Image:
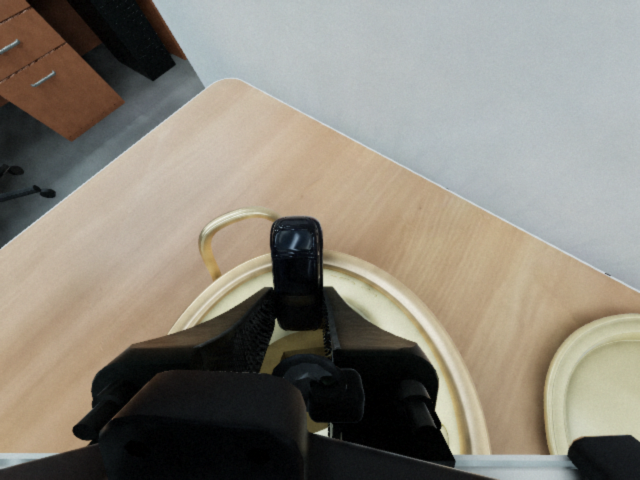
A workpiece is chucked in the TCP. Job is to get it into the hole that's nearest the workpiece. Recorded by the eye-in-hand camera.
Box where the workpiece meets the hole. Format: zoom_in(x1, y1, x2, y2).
zoom_in(190, 190, 410, 410)
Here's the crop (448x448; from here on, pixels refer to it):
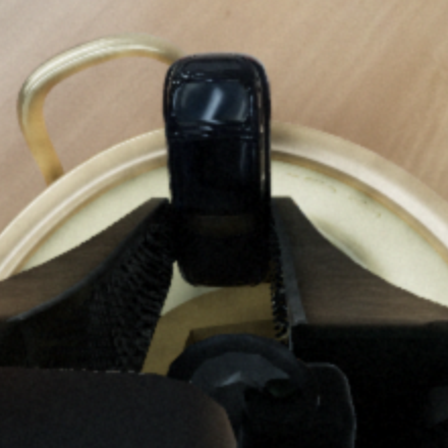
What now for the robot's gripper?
Swing the workpiece's rear end 6° left and 11° farther from the camera, pivoting on its leading end. Shift the workpiece 0.7 mm left. Then slide it straight in.
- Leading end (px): [226, 282]
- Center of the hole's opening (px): [232, 338]
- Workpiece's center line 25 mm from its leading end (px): [223, 206]
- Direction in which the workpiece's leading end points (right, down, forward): [0.01, 0.97, 0.25]
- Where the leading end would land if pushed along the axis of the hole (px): [235, 338]
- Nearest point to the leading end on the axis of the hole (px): [223, 282]
